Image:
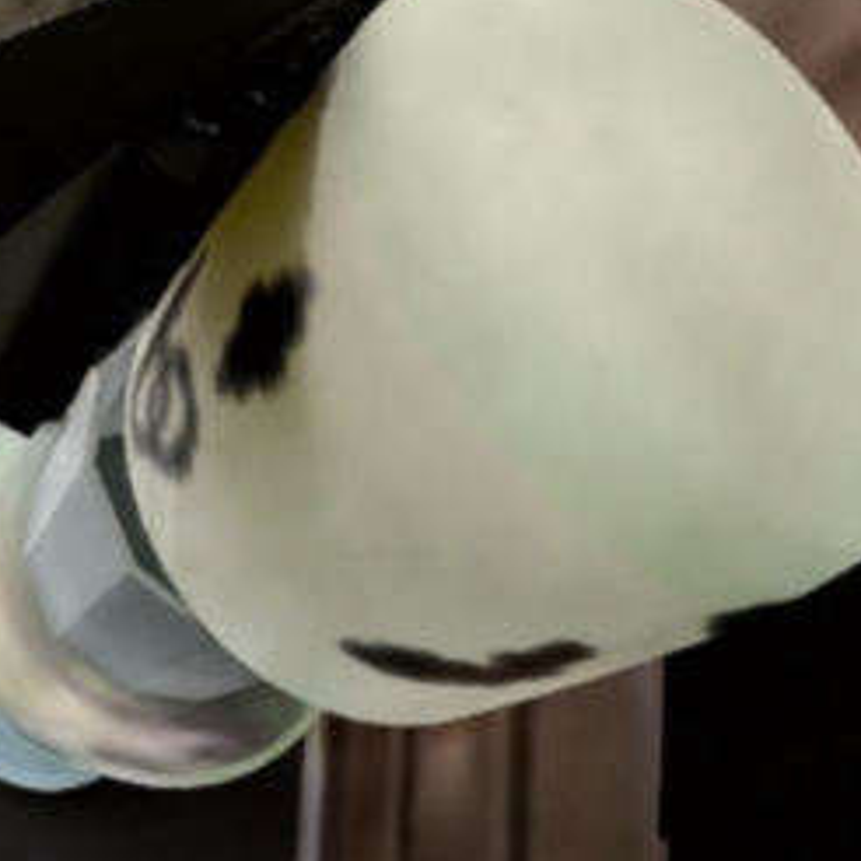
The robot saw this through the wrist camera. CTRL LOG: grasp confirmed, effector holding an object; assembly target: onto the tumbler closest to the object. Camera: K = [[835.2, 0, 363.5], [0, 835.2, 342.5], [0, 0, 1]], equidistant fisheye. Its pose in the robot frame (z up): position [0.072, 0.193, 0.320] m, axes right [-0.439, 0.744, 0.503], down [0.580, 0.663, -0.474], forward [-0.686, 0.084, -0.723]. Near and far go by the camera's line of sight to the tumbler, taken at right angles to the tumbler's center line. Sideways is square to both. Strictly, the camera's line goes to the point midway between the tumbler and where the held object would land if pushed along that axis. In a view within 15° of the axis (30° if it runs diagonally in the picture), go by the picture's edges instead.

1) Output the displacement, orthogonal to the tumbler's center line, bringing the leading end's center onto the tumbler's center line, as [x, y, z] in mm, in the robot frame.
[-4.7, -7.1, 0.0]
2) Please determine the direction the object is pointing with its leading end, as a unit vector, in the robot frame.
[0.01, 0.01, -1.00]
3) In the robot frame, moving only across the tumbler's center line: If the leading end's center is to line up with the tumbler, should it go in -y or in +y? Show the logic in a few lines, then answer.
Move down in the image ≈ -8.0 mm, along [0.24, 0.97, 0.00]
Move away from the camera ≈ 2.9 mm, along [-0.97, 0.24, 0.00]
y: -8.0 × 0.97 + 2.9 × 0.24 = -7.1 mm
Final answer: -y
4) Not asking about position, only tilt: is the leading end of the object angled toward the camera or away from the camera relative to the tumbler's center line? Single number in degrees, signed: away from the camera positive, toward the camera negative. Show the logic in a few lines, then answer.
Leading end at [388, 453]
50 mm back along its center line: [704, 212]
If it were straight, that would be at [706, 217]
The difference has a component of 1.0 px away from the camera
At about 4.61 px/mm, that's 1.0 / 4.61 = 0.2 mm
Its rear end leans asin(0.2 / 50) = 0° that way
Final answer: 0
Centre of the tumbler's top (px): [282, 459]
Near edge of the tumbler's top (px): [131, 569]
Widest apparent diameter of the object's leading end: 530 px
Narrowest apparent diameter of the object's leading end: 416 px
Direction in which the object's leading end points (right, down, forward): [-0.50, 0.48, 0.72]
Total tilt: 1 degree
